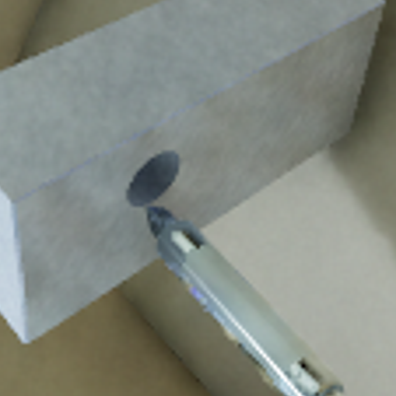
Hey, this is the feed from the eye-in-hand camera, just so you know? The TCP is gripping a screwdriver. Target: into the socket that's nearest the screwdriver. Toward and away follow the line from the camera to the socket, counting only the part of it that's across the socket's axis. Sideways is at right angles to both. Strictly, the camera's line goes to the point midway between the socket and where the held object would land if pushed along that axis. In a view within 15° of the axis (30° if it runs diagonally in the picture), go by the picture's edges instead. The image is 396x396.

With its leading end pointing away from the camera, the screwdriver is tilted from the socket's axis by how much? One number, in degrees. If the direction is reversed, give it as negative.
12
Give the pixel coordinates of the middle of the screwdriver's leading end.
[147, 207]
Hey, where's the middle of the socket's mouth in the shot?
[154, 179]
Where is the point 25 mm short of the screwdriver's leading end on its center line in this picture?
[212, 280]
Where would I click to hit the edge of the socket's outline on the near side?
[141, 166]
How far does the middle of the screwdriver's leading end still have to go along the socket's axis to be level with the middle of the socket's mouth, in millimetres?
2.6 mm
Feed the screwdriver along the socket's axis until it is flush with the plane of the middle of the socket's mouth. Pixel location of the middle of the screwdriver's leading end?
[139, 199]
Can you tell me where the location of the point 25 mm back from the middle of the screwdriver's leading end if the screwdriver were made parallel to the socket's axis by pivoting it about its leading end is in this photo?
[226, 285]
